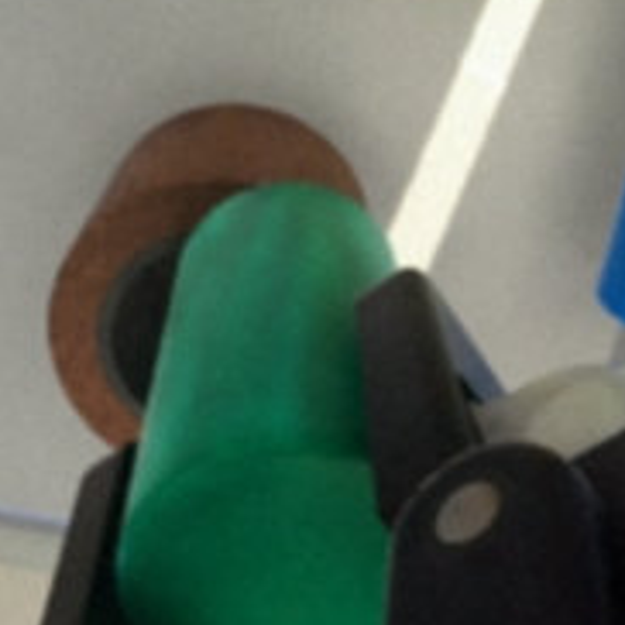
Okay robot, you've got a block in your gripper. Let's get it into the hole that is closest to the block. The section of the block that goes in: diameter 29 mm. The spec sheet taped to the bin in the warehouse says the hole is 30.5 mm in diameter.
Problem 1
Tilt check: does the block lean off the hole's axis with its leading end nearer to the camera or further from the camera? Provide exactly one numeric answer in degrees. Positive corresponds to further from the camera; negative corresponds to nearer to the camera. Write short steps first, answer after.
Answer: If it were straight, the block would be seen about 23° from end-on
It's seen about 24° from end-on
Its back end leans 24 - 23 = 1° further from the camera, so its leading end points nearer to the camera
Answer: -1
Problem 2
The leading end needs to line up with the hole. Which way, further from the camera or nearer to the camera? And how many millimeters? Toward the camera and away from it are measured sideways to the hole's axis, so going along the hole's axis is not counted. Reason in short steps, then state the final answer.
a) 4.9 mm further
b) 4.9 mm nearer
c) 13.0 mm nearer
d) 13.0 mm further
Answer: Leading end at [288, 284], hole at [216, 343]
Gap along the axis ≈ 6.7 mm
Pushed straight in, it lands at [288, 265]
Its miss has a component of 85.7 px nearer to the camera
Scale that way ≈ 6.59 px/mm
Offset = 85.7 / 6.59 = 13.0 mm
Answer: d
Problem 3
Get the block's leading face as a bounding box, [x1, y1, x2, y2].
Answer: [178, 179, 397, 379]
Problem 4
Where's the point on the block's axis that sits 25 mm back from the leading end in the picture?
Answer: [288, 376]
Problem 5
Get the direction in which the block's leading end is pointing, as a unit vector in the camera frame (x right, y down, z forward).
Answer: [-0.01, -0.37, 0.93]
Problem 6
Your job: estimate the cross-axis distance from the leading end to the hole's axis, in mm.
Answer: 15.7
